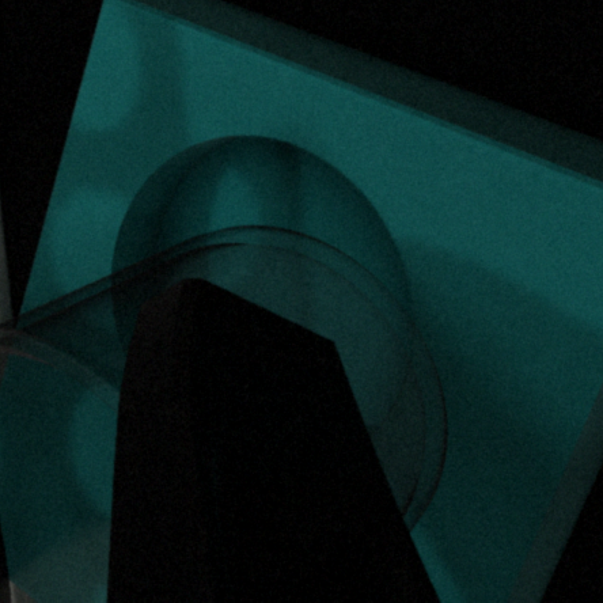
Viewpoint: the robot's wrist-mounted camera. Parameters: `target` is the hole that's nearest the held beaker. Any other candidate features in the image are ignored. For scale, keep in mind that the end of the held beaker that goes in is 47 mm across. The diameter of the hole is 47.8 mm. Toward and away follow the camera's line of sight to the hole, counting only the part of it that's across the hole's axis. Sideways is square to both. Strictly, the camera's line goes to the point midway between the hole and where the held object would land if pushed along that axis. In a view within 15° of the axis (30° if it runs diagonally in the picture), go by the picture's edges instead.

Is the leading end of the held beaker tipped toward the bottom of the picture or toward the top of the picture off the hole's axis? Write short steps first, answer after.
Leading end at (284, 389)
50 mm back along its center line: (50, 552)
If it were straight, that would be at (50, 501)
The difference has a component of 48.2 px toward the bottom of the picture
At about 10.08 px/mm, that's 48.2 / 10.08 = 4.8 mm
Its rear end leans asin(4.8 / 50) = 6° that way, so its leading end points toward the top of the picture
Answer: up

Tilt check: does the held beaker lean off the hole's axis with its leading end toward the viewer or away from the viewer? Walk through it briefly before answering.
If it were straight, the held beaker would be seen about 32° from end-on
It's seen about 36° from end-on
Its rear end leans 36 - 32 = 4° away from the viewer, so its leading end points toward the viewer
Answer: toward

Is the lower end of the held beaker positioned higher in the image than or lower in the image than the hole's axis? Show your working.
Leading end at (284, 389), hole at (249, 305)
Gap along the axis ≈ 5.5 mm
Pushed straight in, it lands at (303, 380)
Its miss has a component of 89.9 px toward the bottom of the picture
Scale that way ≈ 7.35 px/mm
Offset = 89.9 / 7.35 = 12.2 mm
Answer: lower

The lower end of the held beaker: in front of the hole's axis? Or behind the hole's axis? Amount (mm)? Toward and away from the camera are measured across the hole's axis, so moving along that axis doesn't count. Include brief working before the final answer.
Leading end at (284, 389), hole at (249, 305)
Gap along the axis ≈ 5.5 mm
Pushed straight in, it lands at (303, 380)
Its miss has a component of 19.1 px toward the viewer
Scale that way ≈ 6.19 px/mm
Offset = 19.1 / 6.19 = 3.1 mm
Answer: 3.1 mm in front

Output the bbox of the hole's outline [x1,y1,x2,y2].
[110, 135, 412, 473]

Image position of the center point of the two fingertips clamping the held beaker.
(58, 422)

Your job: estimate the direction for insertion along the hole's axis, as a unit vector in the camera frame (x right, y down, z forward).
[0.63, -0.09, 0.77]

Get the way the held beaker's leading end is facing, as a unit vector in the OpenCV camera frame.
[0.63, -0.20, 0.75]
